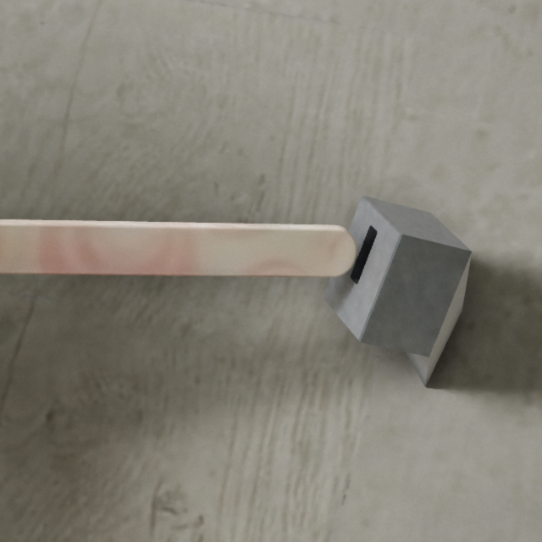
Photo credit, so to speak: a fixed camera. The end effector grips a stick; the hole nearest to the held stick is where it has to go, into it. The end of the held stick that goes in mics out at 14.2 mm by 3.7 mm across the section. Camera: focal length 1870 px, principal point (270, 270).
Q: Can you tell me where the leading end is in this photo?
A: (355, 251)
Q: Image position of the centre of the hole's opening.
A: (363, 254)
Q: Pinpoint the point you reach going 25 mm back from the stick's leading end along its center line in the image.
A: (266, 250)
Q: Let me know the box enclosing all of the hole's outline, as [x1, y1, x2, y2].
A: [349, 224, 377, 285]
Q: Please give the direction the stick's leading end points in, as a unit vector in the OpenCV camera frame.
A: [0.97, 0.01, 0.24]
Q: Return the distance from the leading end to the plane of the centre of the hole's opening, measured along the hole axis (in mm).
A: 2.7
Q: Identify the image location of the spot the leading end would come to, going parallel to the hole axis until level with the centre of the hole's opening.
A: (364, 253)
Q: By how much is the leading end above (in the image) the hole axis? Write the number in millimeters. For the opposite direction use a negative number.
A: 0.4
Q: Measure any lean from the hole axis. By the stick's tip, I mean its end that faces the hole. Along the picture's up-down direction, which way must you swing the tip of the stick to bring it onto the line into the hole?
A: Downward
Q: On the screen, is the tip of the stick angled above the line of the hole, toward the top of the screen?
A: Yes
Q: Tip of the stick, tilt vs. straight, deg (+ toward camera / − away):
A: 10°
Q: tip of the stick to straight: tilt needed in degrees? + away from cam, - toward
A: +10°
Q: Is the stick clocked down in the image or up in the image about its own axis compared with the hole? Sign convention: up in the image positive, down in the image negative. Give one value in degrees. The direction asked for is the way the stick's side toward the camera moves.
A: 1
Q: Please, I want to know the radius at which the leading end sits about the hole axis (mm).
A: 0.4
